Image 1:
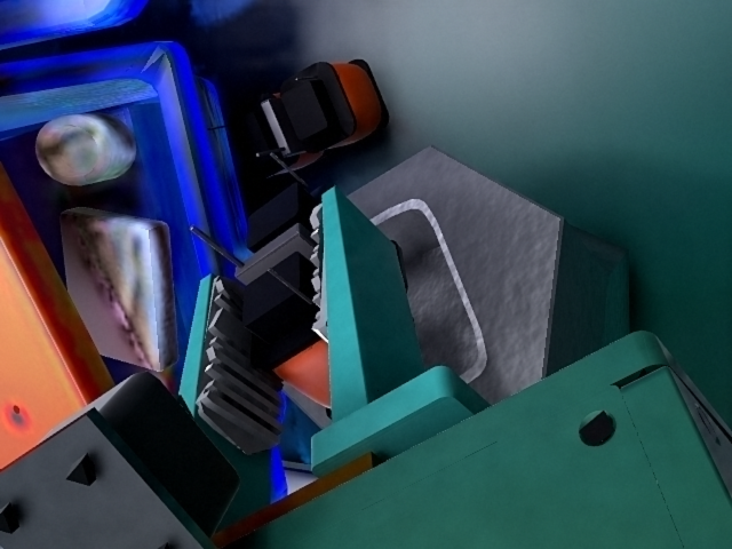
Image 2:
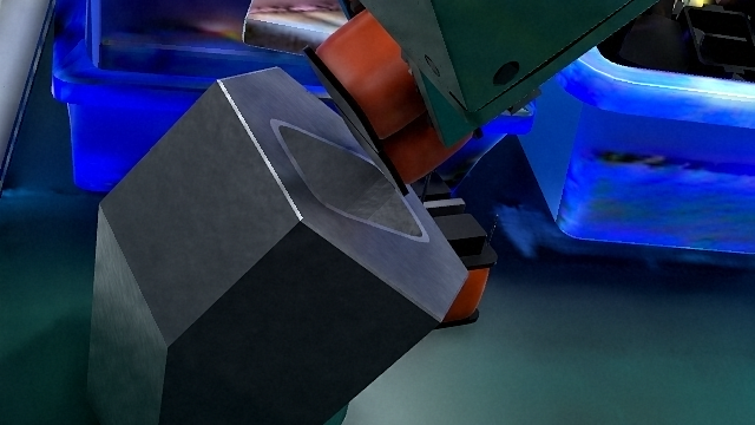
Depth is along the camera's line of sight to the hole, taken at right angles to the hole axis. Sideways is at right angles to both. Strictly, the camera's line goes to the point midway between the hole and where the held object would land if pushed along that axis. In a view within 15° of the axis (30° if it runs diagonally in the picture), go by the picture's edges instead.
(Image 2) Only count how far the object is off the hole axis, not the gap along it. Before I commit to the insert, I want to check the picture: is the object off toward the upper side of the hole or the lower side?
It's off toward the upper side in the picture.
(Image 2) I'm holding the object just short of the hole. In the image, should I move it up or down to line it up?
down
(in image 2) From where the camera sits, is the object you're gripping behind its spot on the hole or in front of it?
In front
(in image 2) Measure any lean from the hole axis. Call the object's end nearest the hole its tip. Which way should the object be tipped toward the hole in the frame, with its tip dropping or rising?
dropping
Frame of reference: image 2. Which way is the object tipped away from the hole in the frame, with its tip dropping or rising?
rising
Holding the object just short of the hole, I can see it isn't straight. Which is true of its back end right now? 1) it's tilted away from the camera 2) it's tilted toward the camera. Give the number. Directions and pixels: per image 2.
1
